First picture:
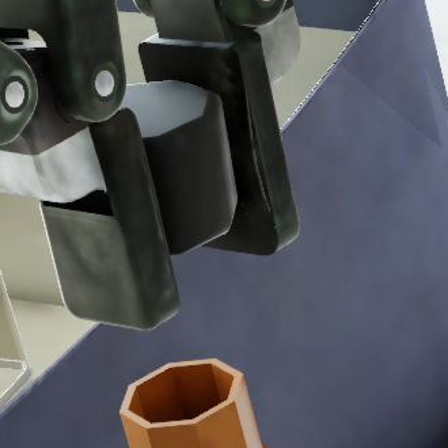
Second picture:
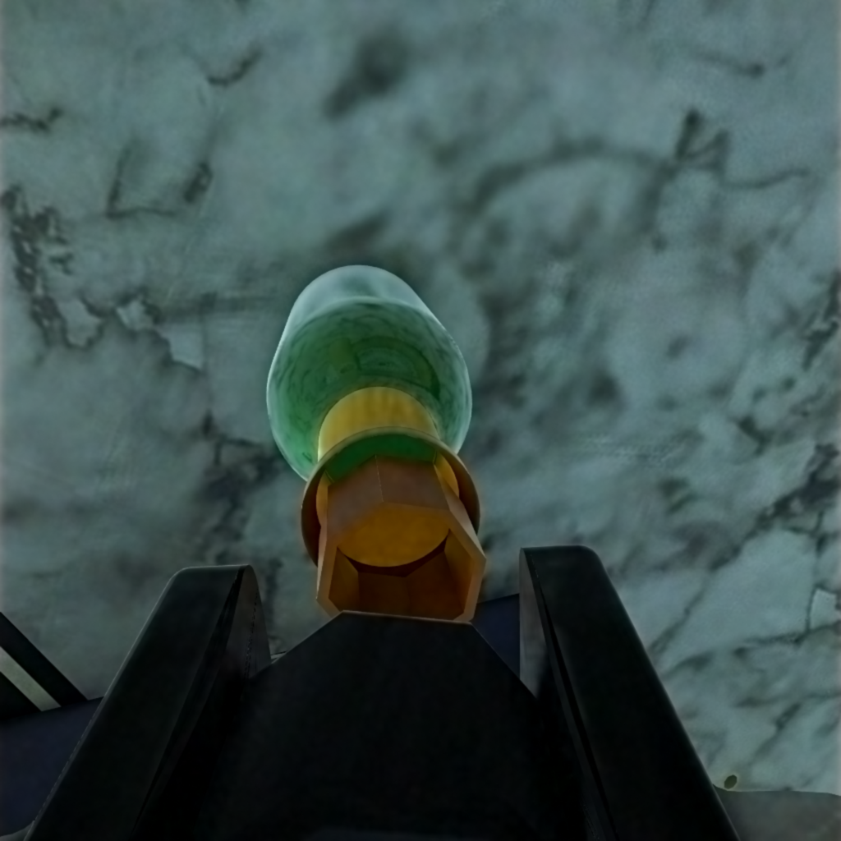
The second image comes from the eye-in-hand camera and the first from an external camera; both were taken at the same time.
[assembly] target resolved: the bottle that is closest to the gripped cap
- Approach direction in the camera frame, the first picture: [0.25, 0.84, 0.49]
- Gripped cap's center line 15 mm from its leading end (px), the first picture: [146, 146]
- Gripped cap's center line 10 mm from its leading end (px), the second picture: [388, 829]
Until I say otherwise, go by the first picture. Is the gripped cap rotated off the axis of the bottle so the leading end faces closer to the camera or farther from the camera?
Closer
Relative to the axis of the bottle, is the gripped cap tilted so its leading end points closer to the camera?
Yes
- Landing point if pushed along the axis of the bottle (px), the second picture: [372, 566]
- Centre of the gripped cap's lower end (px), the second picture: [390, 737]
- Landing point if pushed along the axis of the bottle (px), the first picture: [204, 384]
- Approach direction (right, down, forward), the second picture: [-0.11, -0.28, 0.95]
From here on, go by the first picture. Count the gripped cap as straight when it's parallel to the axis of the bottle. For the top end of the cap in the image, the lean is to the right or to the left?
right
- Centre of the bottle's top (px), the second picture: [402, 580]
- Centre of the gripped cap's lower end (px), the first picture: [161, 227]
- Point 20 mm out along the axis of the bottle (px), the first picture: [153, 293]
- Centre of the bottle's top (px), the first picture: [180, 393]
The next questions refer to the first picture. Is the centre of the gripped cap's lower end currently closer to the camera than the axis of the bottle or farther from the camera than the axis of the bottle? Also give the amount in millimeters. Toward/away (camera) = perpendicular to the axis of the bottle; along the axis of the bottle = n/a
0.6 mm farther
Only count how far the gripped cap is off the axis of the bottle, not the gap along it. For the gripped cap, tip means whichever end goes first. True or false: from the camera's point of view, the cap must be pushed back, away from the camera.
False
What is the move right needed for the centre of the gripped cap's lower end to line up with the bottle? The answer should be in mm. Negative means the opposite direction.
-4.2
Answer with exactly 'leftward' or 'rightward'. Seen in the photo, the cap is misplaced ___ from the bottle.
rightward
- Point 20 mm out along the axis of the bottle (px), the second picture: [419, 675]
